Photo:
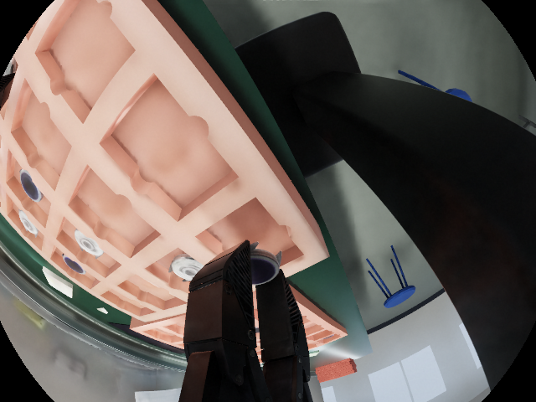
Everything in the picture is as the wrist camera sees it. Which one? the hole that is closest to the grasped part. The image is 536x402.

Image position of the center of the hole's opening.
(253, 247)
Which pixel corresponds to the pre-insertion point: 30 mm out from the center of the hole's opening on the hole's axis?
(256, 277)
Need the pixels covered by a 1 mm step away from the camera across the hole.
0.8
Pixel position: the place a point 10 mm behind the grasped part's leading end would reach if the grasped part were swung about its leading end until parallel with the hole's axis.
(252, 272)
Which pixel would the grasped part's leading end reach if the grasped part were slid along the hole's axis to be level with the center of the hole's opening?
(250, 248)
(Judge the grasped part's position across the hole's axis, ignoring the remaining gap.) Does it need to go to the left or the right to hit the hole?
right
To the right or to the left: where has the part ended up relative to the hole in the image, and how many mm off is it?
To the left, 2.6 mm
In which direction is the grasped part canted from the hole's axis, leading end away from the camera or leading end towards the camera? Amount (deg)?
0.7° away
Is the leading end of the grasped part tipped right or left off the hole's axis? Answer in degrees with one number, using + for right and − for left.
0.6
